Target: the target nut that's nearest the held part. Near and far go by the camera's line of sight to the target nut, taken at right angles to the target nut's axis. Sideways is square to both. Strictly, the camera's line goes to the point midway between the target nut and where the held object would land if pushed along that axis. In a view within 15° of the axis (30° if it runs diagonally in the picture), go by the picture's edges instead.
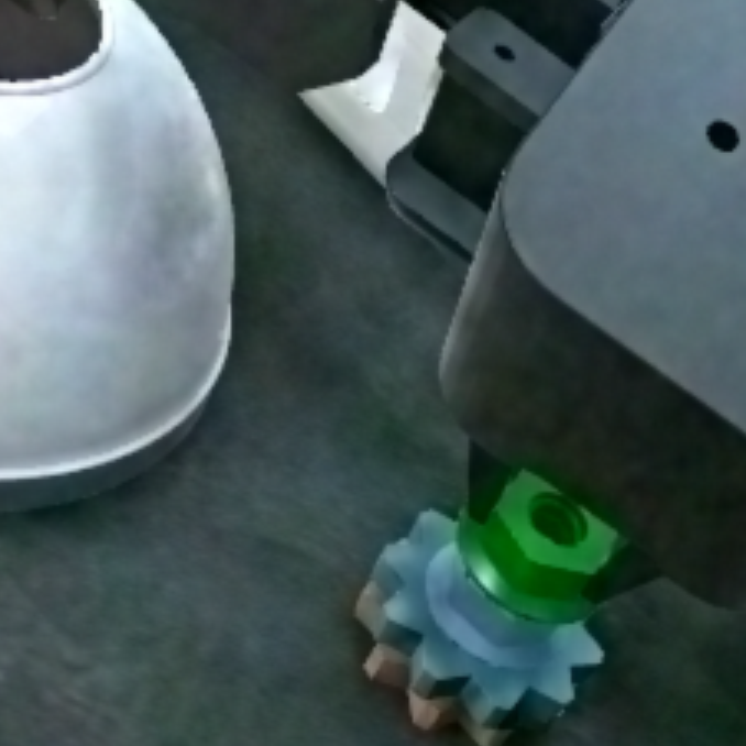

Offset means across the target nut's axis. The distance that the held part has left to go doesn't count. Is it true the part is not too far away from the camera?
Yes
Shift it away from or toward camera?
Away
